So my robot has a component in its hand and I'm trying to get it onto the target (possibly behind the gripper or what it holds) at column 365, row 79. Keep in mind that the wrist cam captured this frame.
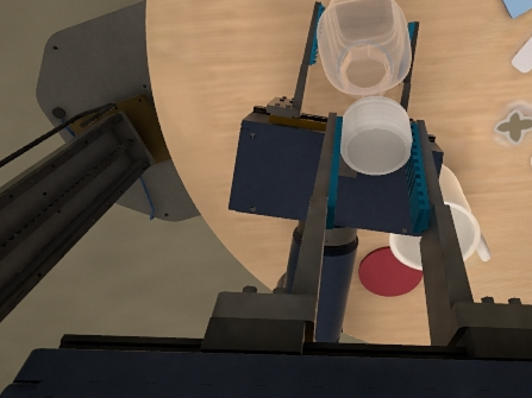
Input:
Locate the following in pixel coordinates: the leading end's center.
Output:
(375, 120)

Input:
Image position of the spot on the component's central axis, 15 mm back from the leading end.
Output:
(376, 141)

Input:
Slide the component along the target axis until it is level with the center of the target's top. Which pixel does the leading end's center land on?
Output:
(374, 104)

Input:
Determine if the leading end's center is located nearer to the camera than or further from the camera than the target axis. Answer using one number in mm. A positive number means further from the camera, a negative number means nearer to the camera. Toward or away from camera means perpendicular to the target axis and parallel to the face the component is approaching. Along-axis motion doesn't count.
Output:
+14.8

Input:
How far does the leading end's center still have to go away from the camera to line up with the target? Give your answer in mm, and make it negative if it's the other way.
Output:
-14.8

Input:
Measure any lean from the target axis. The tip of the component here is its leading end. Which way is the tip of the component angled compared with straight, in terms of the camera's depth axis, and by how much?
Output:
Toward the camera, 11°

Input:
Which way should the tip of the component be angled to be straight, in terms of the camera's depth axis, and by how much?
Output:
Away from the camera, 11°

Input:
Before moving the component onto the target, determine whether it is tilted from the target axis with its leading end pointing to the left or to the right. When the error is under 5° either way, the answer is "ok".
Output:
ok

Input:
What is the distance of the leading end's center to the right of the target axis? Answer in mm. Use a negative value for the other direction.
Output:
+4.1

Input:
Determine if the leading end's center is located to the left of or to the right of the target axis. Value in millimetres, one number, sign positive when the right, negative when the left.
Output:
+4.1

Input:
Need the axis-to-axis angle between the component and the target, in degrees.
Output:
11
